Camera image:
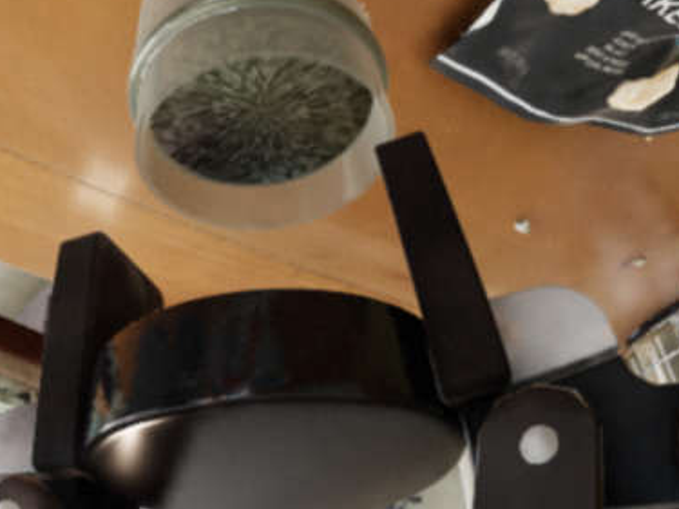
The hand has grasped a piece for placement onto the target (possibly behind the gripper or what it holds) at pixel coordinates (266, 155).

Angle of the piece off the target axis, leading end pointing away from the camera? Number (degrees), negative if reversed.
9

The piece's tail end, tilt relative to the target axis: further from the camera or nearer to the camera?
nearer

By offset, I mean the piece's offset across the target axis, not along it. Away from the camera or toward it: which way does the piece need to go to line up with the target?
toward

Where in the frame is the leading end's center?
(272, 392)

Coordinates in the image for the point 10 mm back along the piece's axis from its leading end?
(274, 464)

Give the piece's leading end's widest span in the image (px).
353

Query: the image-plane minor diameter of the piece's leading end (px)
169

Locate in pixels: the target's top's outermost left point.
(135, 168)

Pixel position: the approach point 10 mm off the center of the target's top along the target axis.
(272, 207)

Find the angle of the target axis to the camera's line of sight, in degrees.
48

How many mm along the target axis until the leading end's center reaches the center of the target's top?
34.6 mm

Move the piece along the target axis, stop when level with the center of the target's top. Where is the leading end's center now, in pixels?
(253, 183)

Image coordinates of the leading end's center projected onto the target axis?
(290, 373)
